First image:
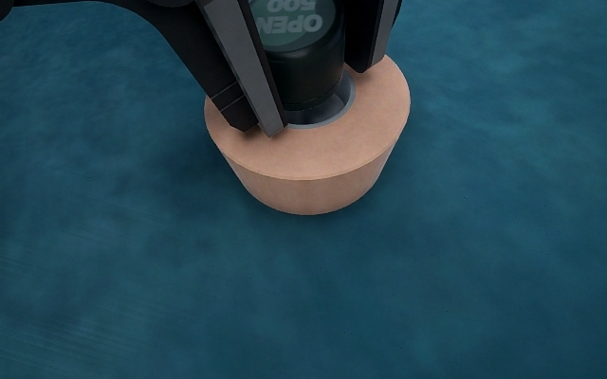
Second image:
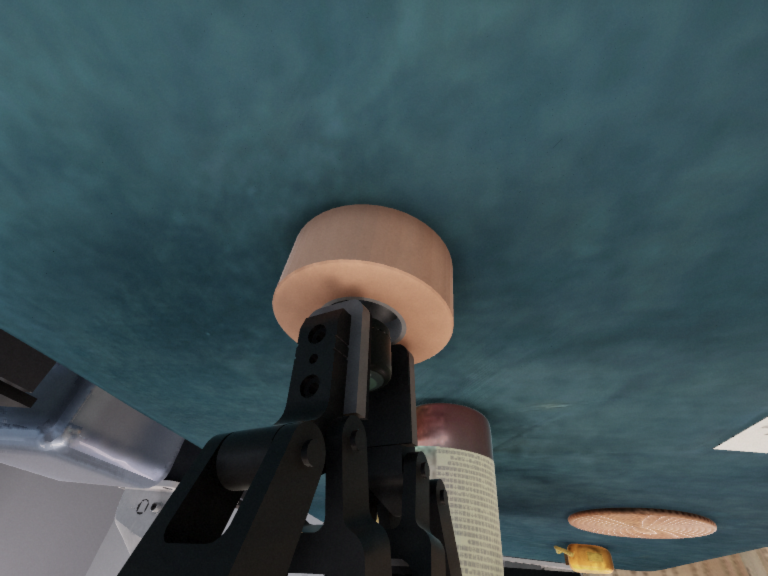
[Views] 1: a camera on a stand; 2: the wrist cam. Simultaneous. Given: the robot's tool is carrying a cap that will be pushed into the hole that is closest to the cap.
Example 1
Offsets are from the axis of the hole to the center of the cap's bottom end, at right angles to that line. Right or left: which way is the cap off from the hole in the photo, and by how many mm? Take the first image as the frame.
Left, 1.9 mm
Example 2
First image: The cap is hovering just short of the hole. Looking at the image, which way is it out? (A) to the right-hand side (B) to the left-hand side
B
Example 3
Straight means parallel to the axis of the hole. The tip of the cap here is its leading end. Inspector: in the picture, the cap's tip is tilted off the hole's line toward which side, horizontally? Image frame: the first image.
Right
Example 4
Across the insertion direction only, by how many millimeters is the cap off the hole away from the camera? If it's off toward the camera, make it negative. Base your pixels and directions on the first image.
+3.3 mm
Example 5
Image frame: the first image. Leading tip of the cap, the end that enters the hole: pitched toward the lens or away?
Away
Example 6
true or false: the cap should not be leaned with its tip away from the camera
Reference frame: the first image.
true
